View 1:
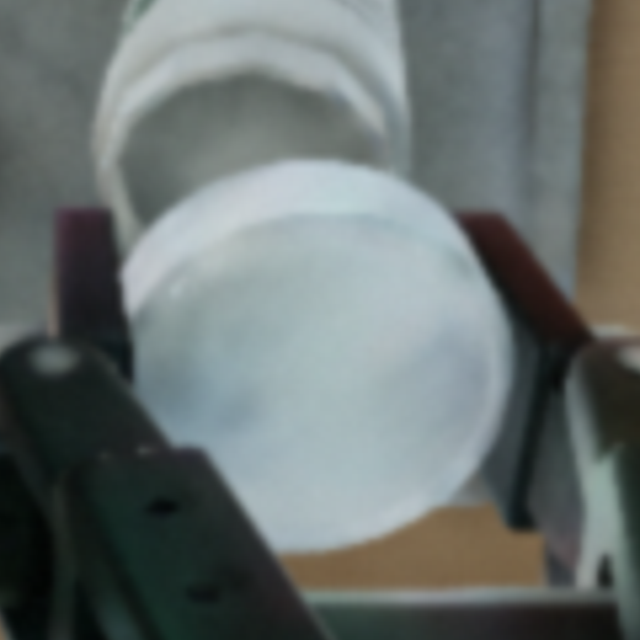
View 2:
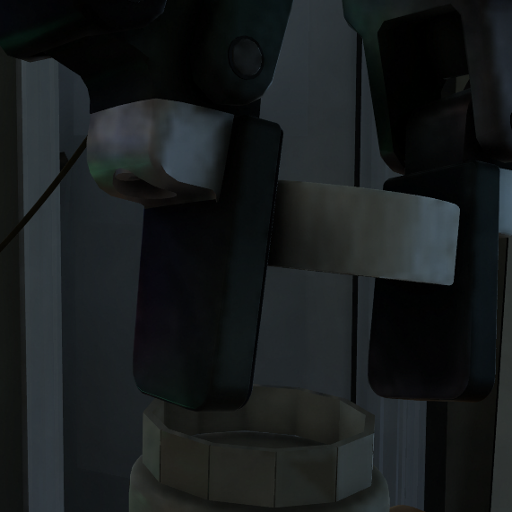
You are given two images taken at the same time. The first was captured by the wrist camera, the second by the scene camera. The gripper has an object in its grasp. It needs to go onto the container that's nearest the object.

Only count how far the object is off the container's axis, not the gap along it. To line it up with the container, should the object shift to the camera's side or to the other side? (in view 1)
the camera's side

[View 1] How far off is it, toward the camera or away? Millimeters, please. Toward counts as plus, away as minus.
-3.9 mm

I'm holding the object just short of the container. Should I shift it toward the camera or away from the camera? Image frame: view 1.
I should shift it toward the camera.

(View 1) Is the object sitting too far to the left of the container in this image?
No

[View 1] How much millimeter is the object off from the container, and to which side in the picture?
6.5 mm to the right

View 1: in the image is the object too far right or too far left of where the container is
too far right

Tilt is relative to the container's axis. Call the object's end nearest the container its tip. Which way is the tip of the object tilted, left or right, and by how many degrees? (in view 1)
Left, 9 degrees

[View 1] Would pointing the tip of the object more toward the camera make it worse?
No

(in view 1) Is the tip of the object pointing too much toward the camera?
No

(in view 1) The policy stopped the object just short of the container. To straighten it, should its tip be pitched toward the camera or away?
Its tip should be pitched toward the camera.
